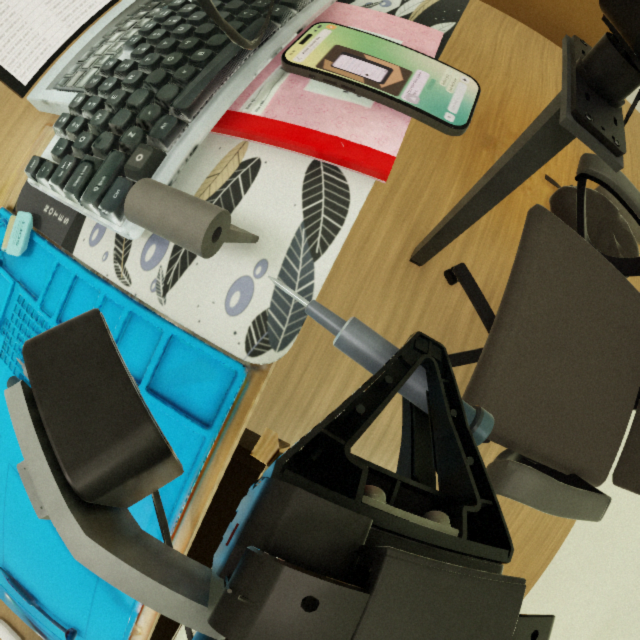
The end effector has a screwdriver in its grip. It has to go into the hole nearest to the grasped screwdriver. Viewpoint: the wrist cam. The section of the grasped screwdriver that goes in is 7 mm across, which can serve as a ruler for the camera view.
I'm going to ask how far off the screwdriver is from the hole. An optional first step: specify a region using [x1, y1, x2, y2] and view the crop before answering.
[170, 150, 390, 370]
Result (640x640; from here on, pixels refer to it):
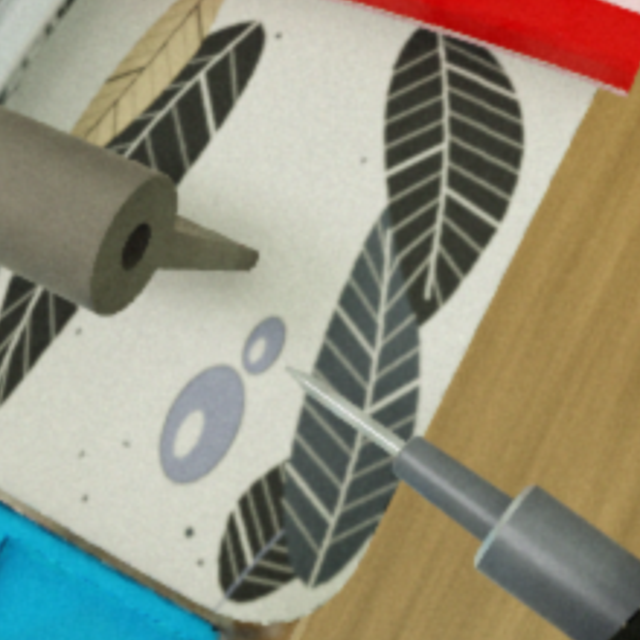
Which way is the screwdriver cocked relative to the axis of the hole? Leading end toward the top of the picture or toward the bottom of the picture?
Up
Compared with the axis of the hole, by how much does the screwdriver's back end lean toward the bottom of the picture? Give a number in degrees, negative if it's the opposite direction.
9
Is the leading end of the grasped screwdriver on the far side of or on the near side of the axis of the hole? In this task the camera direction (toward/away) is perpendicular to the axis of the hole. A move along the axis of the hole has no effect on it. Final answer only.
Near side
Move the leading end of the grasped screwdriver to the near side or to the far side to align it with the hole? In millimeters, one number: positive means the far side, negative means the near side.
4.2
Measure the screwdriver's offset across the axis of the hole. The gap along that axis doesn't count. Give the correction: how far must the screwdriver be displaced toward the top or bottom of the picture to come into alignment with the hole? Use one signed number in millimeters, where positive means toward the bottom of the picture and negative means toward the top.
-6.2 mm
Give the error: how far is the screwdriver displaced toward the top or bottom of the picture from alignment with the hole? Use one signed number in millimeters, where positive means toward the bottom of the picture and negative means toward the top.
+6.2 mm
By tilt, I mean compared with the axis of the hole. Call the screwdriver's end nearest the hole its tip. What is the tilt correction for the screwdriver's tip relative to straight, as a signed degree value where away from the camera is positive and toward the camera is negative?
-7°
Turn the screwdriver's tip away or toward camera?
toward
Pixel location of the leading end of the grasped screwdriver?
(286, 367)
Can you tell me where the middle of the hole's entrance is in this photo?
(135, 246)
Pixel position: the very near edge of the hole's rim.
(126, 241)
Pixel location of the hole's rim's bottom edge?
(124, 270)
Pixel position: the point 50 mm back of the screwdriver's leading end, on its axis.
(588, 586)
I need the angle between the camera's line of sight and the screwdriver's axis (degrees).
70°
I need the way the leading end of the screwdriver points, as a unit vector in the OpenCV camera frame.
[-0.80, -0.58, 0.13]
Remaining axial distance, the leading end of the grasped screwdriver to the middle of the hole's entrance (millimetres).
30.2 mm
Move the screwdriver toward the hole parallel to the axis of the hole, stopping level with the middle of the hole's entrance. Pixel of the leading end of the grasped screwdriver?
(106, 279)
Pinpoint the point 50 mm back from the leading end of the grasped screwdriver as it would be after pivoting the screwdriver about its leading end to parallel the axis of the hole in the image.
(616, 532)
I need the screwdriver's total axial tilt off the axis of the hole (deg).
11°
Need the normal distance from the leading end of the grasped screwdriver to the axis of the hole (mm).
7.4 mm
